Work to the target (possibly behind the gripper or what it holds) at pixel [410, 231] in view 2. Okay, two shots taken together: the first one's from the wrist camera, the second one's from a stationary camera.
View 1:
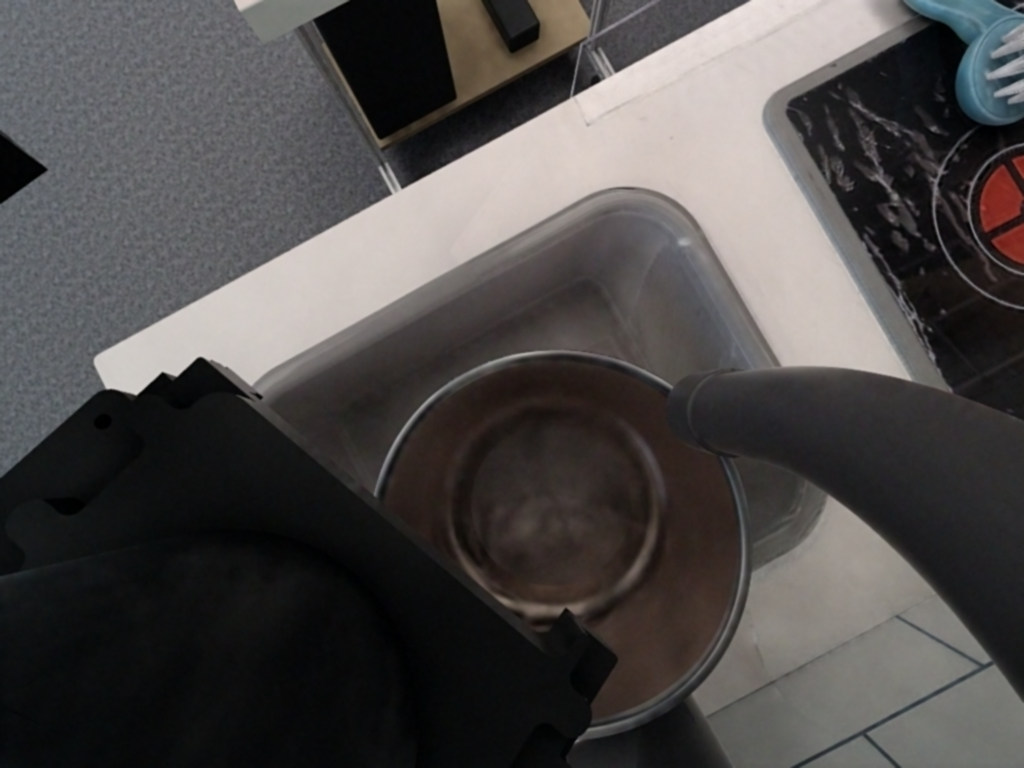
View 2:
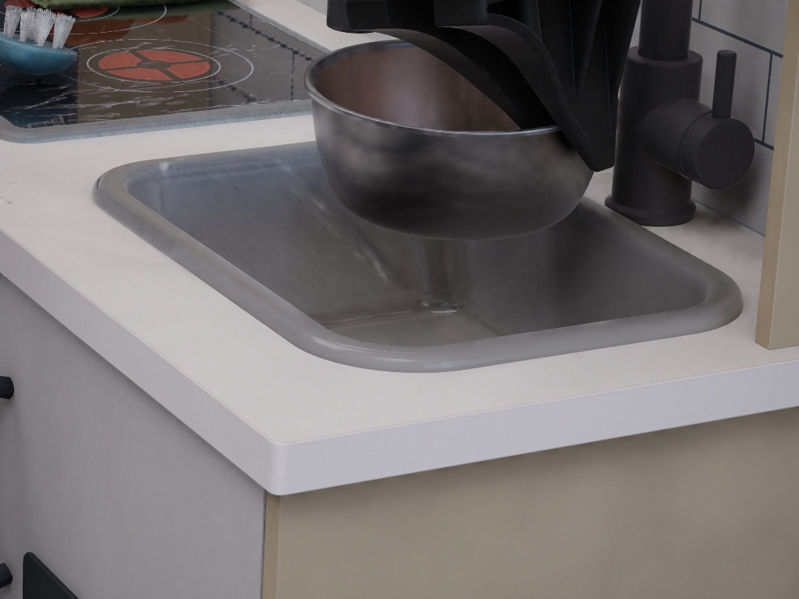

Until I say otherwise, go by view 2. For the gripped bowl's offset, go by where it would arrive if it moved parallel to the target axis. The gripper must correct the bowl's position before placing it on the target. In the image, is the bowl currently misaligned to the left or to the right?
To the right
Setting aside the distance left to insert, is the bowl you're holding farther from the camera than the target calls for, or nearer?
Farther
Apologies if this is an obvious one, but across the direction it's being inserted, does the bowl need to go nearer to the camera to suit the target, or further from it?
nearer
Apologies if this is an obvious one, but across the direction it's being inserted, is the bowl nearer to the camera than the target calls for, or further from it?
further
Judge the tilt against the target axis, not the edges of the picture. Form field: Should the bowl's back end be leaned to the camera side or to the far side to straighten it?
The back end should be leaned 2° to the far side.
